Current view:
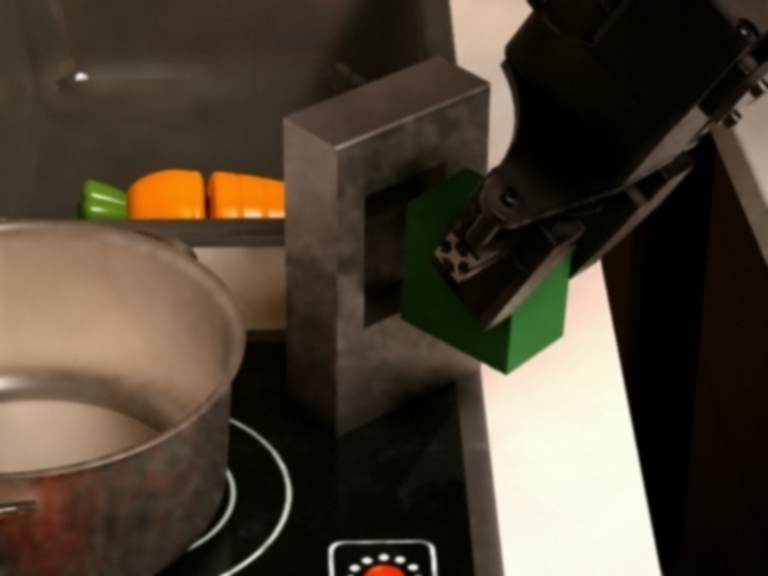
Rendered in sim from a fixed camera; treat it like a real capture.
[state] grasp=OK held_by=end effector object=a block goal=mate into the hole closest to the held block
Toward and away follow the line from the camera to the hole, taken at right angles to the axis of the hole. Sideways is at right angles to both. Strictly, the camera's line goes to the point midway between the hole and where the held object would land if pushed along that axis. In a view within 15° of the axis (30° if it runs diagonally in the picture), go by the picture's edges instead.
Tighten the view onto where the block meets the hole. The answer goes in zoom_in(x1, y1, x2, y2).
zoom_in(290, 100, 620, 430)
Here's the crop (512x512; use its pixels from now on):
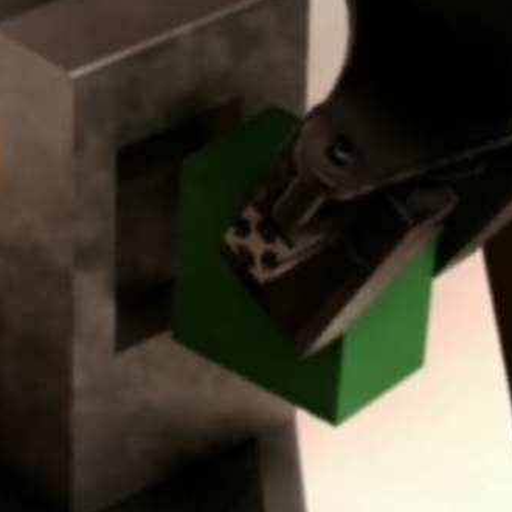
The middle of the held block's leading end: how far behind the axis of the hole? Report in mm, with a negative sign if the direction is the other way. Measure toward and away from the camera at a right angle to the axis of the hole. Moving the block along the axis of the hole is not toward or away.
5.3
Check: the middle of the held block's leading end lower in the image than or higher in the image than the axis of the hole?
Higher
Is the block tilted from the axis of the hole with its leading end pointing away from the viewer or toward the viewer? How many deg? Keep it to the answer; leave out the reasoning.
Toward, 9 degrees
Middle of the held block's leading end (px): [221, 222]
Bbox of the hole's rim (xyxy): [114, 95, 242, 355]
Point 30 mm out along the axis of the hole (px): [292, 295]
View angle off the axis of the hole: 50 degrees
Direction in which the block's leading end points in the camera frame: [-0.76, -0.40, 0.51]
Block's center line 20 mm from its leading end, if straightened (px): [297, 268]
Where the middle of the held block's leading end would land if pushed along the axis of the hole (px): [207, 213]
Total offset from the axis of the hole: 7.0 mm
